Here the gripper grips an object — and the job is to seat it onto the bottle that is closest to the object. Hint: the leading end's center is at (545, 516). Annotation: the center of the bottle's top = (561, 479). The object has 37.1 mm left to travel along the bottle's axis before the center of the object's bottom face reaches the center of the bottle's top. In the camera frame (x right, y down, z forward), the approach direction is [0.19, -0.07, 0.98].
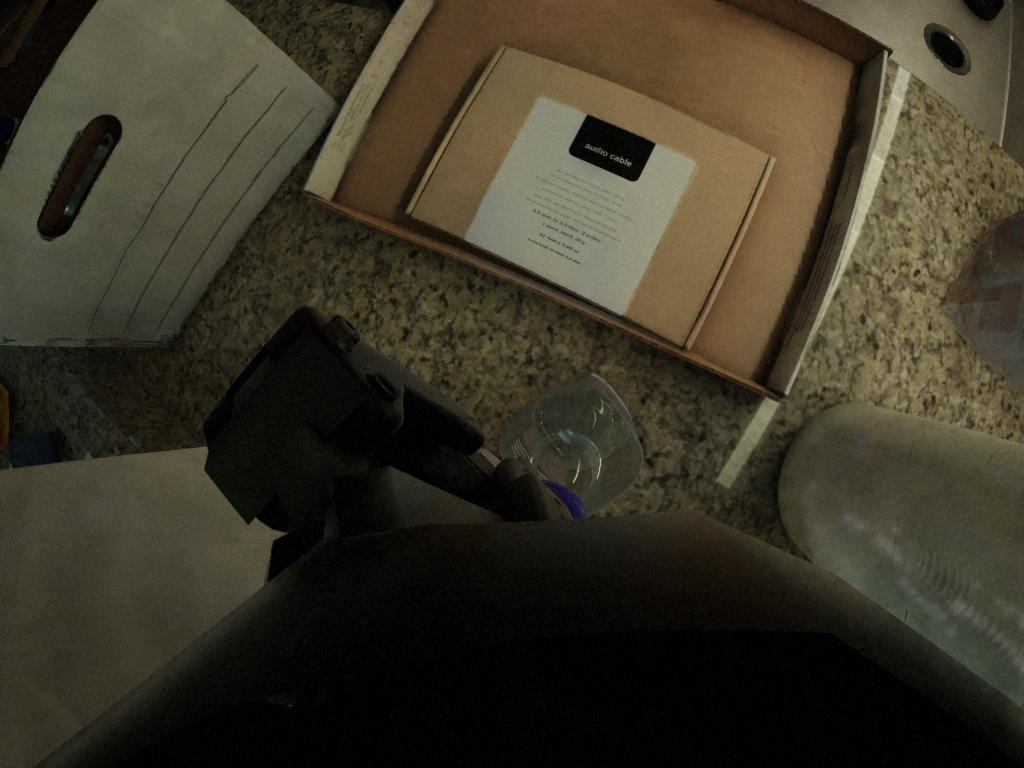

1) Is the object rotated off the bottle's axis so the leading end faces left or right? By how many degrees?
Right, 4 degrees
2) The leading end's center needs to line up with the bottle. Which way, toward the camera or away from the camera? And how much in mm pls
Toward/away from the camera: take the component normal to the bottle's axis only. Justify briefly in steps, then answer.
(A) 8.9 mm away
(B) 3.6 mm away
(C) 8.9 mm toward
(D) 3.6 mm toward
Leading end at (545, 516), bottle at (561, 479)
Gap along the axis ≈ 37.1 mm
Pushed straight on, it lands at (557, 486)
Its miss has a component of 8.6 px away from the camera
Scale that way ≈ 2.39 px/mm
Offset = 8.6 / 2.39 = 3.6 mm
Answer: D
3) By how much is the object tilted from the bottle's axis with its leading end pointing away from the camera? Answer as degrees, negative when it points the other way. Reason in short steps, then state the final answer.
If it were straight, the object would be seen about 20° from end-on
It's seen about 34° from end-on
Its tail end leans 34 - 20 = 14° away from the camera, so its leading end points toward the camera
Answer: -14
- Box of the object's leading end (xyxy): [505, 478, 588, 552]
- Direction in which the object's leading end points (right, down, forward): [0.32, -0.27, 0.91]
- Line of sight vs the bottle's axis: 16 degrees
